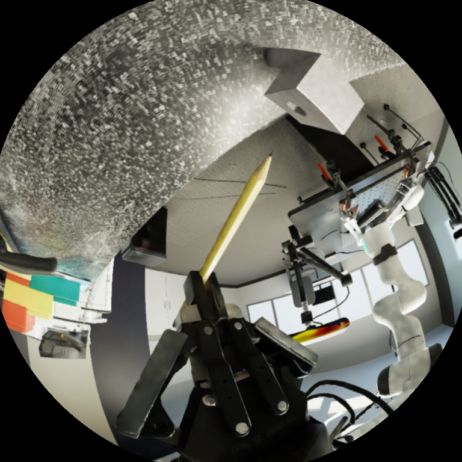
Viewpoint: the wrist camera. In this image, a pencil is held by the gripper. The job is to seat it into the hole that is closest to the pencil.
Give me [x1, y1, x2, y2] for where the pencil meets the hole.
[190, 50, 350, 210]
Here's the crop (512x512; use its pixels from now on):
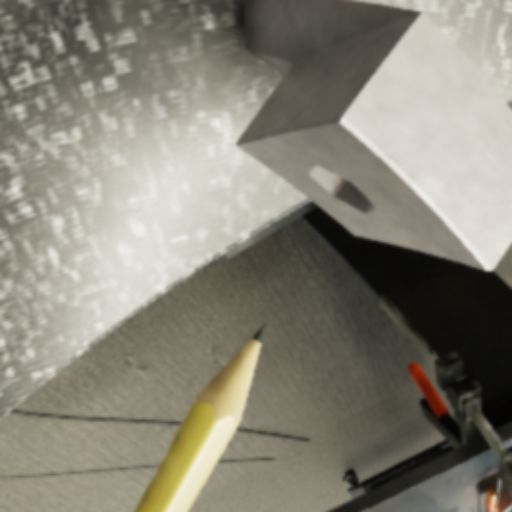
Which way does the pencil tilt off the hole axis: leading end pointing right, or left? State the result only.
left
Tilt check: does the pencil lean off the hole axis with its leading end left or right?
left
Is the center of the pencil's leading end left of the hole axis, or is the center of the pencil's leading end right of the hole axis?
right
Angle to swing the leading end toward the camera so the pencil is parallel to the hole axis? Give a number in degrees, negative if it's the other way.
2
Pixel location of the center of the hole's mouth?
(341, 189)
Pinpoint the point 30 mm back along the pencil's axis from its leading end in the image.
(173, 487)
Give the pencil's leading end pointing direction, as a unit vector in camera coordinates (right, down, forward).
[0.43, -0.76, -0.48]
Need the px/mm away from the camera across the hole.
1.8
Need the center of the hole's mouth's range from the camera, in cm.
8.7 cm
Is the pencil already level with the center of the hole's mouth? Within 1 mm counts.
no
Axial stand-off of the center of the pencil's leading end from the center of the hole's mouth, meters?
0.0244 m
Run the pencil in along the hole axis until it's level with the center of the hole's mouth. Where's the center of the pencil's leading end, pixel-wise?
(354, 198)
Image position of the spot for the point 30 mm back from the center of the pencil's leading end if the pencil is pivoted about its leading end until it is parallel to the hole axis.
(161, 477)
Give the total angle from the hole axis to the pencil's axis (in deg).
5 degrees
